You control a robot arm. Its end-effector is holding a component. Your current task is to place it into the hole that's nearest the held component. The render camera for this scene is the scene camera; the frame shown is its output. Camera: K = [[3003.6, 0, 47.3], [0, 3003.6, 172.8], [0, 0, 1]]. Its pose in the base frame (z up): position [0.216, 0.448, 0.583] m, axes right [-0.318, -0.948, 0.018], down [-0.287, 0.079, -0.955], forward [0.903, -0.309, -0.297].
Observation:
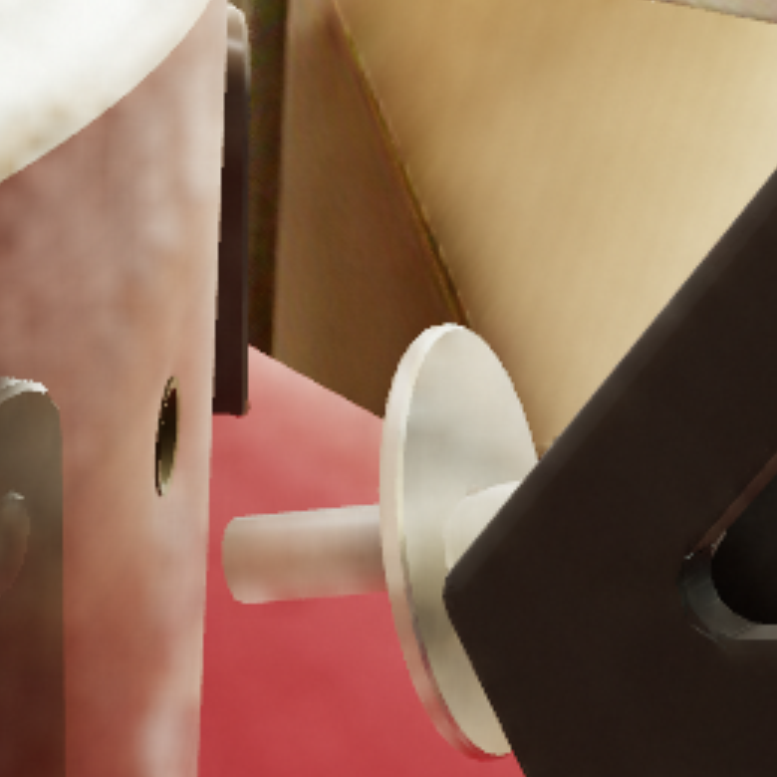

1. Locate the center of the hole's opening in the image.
(171, 436)

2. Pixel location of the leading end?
(239, 560)

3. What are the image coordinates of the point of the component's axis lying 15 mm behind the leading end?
(456, 541)

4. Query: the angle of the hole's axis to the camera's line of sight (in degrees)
82°

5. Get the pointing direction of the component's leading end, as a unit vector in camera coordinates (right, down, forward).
[-0.88, 0.14, 0.45]

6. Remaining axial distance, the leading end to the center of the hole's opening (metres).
0.0051 m

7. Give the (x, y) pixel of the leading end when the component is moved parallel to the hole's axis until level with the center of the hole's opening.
(163, 552)

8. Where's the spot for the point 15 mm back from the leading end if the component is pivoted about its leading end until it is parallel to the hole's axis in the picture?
(471, 585)

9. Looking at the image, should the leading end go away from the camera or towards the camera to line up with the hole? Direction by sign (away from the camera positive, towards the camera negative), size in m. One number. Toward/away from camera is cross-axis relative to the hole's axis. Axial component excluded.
-0.0016

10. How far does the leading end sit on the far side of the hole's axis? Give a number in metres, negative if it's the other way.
0.0016

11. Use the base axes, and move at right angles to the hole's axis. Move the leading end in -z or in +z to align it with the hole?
+z

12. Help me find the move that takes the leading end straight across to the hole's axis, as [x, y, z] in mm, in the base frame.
[1.3, -0.8, 7.5]

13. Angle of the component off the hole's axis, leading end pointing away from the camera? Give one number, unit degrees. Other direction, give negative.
17

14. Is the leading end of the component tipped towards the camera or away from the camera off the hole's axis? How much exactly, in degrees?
away, 17°

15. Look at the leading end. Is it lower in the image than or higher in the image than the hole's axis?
lower

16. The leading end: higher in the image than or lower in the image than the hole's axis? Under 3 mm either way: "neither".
lower

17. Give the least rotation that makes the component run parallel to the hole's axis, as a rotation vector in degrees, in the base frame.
[14, -9, 12]

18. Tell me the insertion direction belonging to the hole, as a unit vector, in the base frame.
[0.51, 0.86, 0.00]
